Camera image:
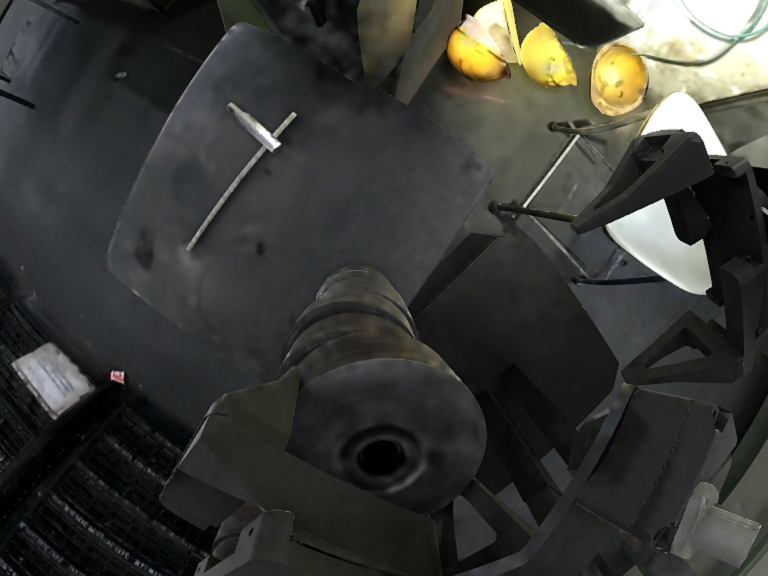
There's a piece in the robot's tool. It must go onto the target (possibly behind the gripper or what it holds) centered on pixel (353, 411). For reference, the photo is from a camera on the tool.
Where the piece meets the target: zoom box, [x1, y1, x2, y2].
[190, 210, 540, 560]
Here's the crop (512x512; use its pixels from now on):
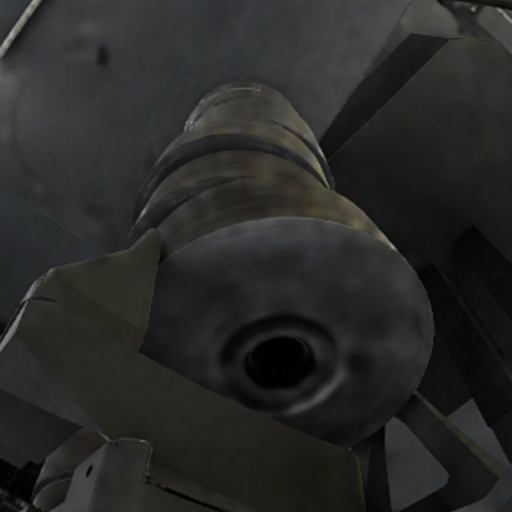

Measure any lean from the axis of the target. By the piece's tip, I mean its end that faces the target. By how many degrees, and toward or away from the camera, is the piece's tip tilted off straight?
2 degrees, away from the camera.

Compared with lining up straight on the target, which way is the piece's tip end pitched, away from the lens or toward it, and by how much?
Away from the lens, 2°

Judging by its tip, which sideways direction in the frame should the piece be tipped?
Right

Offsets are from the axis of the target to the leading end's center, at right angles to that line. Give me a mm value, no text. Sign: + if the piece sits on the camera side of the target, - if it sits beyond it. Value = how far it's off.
4.2
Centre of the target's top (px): (238, 294)
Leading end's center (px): (265, 301)
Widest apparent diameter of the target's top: 244 px
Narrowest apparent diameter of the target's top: 206 px
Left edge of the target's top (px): (117, 286)
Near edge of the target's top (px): (241, 177)
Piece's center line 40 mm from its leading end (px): (280, 366)
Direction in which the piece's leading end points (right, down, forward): [-0.14, -0.15, 0.98]
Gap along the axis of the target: 11.0 mm
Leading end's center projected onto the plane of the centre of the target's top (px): (265, 286)
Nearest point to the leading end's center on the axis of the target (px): (237, 309)
